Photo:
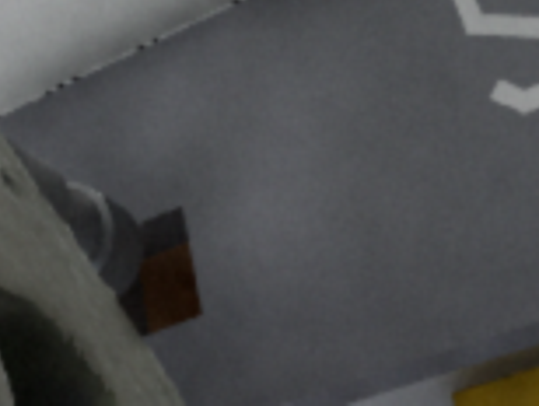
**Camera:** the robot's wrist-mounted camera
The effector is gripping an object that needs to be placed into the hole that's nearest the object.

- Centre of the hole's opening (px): [148, 275]
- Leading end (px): [103, 251]
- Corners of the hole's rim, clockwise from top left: [99, 240], [183, 205], [202, 314], [113, 347]
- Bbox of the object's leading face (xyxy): [61, 202, 146, 302]
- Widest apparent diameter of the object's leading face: 101 px
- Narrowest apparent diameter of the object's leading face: 84 px
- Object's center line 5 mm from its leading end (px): [76, 236]
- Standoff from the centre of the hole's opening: 6.9 mm
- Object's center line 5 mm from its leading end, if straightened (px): [66, 230]
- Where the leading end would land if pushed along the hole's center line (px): [151, 278]
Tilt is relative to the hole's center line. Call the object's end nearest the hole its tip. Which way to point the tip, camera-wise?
Toward the camera.
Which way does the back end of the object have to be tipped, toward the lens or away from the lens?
Away from the lens
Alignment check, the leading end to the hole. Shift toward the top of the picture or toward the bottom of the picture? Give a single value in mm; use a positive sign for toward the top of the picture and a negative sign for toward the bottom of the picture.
+0.1
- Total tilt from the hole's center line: 13°
